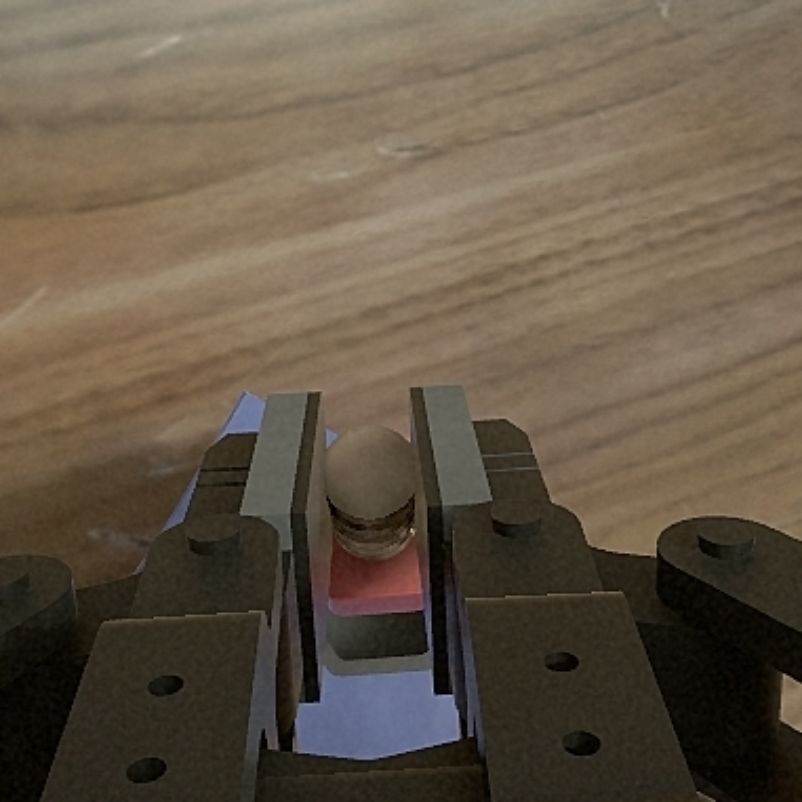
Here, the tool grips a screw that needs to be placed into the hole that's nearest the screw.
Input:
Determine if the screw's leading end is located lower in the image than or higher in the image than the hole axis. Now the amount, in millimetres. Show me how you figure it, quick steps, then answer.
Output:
Leading end at (375, 540), hole at (378, 584)
Gap along the axis ≈ 19.0 mm
Pushed straight in, it lands at (379, 572)
Its miss has a component of 11.7 px up in the image
Scale that way ≈ 6.11 px/mm
Offset = 11.7 / 6.11 = 1.9 mm
Answer: higher, 1.9 mm
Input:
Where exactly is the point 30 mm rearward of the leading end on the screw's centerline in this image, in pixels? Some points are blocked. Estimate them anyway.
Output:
(370, 477)
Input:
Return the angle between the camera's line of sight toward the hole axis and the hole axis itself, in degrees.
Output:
14°
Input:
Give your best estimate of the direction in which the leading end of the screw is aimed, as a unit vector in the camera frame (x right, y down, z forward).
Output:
[-0.01, 0.40, 0.92]
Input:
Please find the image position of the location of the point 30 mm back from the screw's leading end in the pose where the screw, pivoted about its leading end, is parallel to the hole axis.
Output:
(367, 474)
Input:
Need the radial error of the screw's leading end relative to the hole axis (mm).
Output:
1.9 mm
